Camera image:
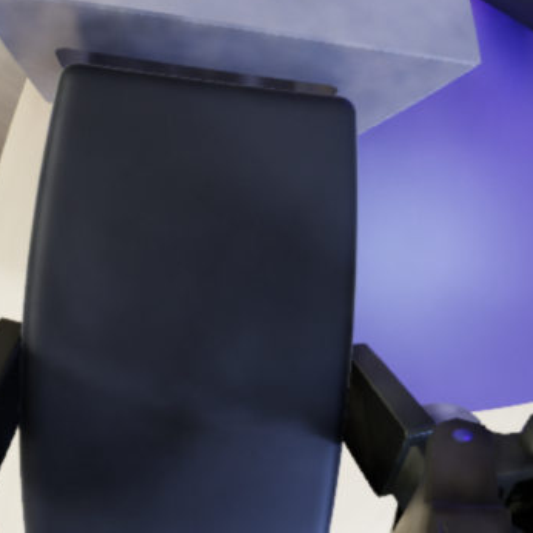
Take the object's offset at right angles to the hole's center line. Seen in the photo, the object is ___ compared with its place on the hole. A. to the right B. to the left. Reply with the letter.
A
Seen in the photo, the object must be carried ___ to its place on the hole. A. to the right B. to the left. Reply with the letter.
B
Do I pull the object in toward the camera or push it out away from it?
Push it out away from the camera, 6 mm.
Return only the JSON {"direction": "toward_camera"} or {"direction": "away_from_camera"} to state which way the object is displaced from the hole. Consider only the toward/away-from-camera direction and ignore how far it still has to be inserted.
{"direction": "toward_camera"}
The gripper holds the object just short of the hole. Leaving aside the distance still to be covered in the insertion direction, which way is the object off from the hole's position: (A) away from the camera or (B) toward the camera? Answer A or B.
B
